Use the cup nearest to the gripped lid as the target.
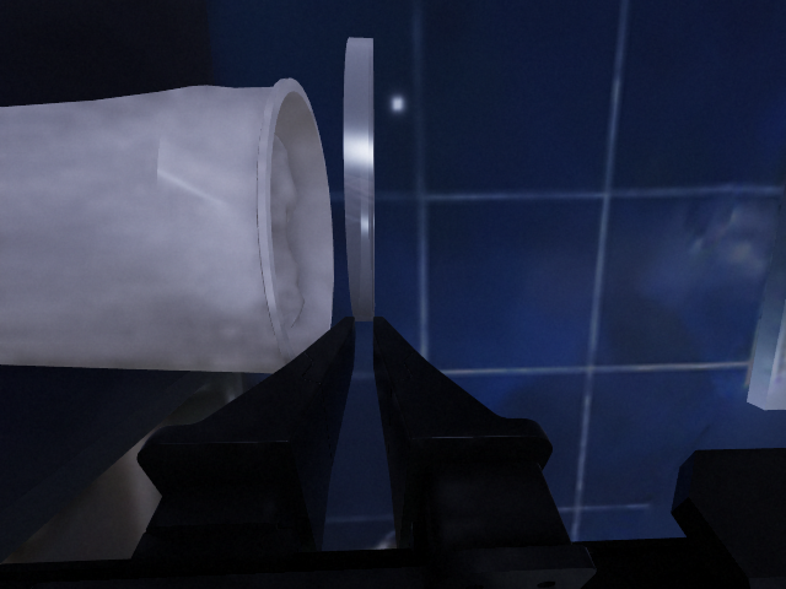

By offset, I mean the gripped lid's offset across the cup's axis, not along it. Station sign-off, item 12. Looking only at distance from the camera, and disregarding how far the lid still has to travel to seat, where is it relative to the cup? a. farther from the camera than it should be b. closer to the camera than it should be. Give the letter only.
a
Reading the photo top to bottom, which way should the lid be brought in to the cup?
Toward the bottom
